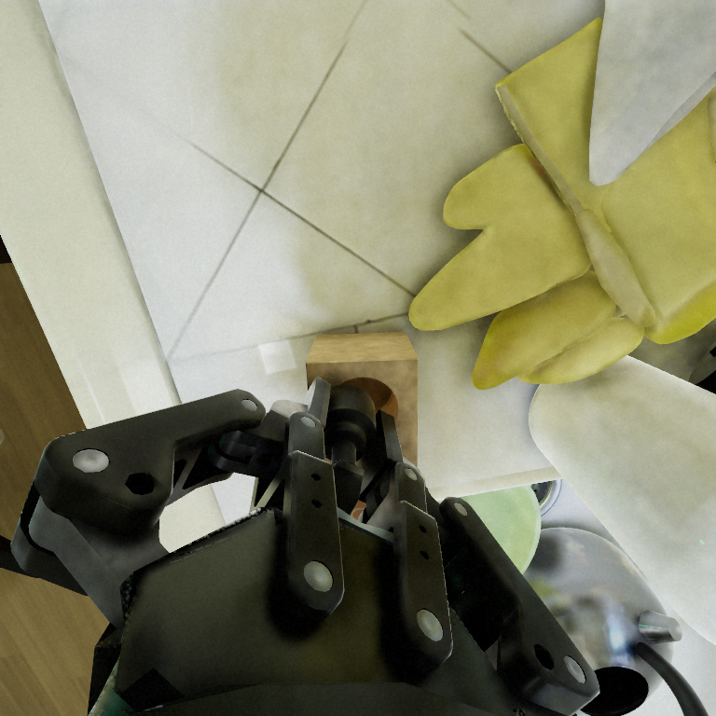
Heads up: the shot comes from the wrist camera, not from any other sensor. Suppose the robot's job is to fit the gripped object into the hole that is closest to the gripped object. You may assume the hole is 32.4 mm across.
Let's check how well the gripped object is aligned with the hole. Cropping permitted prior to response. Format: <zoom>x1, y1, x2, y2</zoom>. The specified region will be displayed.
<zoom>260, 350, 460, 550</zoom>
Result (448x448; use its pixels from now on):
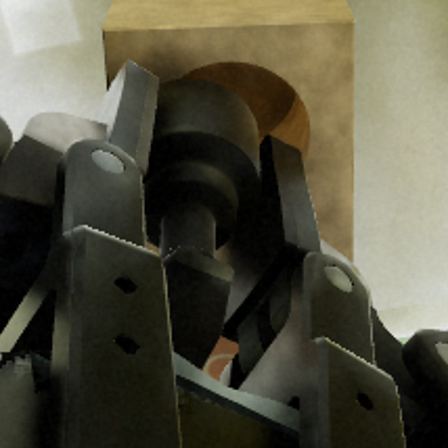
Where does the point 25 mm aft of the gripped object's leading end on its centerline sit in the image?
(186, 205)
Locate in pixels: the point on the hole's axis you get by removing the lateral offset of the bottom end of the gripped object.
(230, 140)
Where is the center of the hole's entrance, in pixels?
(230, 135)
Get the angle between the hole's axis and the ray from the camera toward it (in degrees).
25°
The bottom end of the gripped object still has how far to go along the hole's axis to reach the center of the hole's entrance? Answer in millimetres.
2 mm
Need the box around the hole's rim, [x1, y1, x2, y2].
[151, 62, 310, 205]
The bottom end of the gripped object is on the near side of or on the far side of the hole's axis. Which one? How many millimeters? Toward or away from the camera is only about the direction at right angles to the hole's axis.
Near side, 1 mm
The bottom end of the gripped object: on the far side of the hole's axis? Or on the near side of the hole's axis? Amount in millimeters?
Near side, 1 mm
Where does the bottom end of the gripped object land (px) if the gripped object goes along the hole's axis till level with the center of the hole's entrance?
(191, 132)
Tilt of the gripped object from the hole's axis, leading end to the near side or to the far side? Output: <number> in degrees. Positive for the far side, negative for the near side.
-3
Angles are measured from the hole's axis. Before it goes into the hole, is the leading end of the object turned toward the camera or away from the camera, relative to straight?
toward
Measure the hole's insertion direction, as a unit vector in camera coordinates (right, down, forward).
[0.00, -0.30, 0.95]
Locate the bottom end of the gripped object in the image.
(190, 137)
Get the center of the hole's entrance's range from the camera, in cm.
18.4 cm
